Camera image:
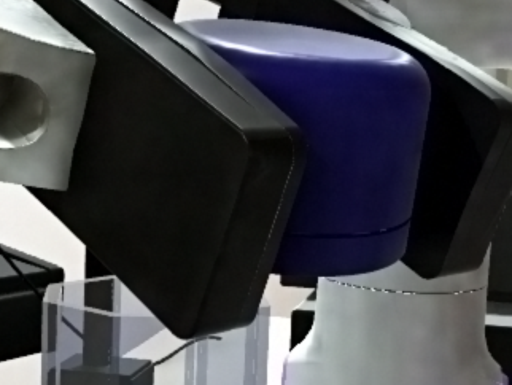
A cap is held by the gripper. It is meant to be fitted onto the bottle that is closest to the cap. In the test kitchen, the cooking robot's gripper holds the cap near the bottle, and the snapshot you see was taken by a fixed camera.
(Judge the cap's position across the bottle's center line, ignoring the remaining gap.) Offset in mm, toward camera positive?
-5.4 mm
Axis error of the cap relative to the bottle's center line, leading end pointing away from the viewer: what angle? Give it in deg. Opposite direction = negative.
+9
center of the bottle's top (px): x=157, y=294
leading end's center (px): x=269, y=231
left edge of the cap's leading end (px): x=131, y=215
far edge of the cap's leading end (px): x=267, y=195
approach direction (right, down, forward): [-0.06, 0.99, 0.14]
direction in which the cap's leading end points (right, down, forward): [-0.14, 0.95, 0.29]
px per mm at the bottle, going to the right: 9.9
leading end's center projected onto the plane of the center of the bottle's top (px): x=266, y=289
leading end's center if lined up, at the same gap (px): x=159, y=233
